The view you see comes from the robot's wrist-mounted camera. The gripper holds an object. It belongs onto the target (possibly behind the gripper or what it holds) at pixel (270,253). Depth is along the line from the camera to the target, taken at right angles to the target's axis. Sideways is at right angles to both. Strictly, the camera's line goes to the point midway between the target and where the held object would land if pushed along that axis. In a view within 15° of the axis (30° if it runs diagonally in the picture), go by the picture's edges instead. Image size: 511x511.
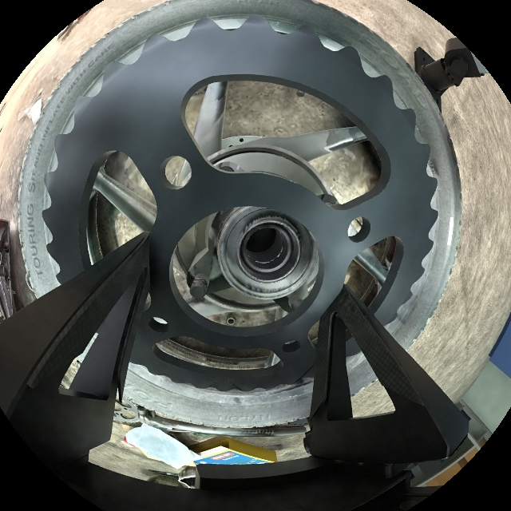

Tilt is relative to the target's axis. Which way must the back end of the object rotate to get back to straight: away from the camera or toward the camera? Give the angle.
Toward the camera, 11°

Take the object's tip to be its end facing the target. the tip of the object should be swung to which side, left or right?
left

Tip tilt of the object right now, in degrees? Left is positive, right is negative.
-5°

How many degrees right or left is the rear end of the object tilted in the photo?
5° left.

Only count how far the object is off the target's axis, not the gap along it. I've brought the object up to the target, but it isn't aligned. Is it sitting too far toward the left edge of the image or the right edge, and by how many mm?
The left edge, 13.6 mm

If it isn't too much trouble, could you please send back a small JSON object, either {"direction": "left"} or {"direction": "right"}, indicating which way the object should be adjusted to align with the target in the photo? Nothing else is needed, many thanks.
{"direction": "right"}

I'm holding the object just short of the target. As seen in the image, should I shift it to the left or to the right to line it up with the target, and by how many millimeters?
To the right, 13.6 mm
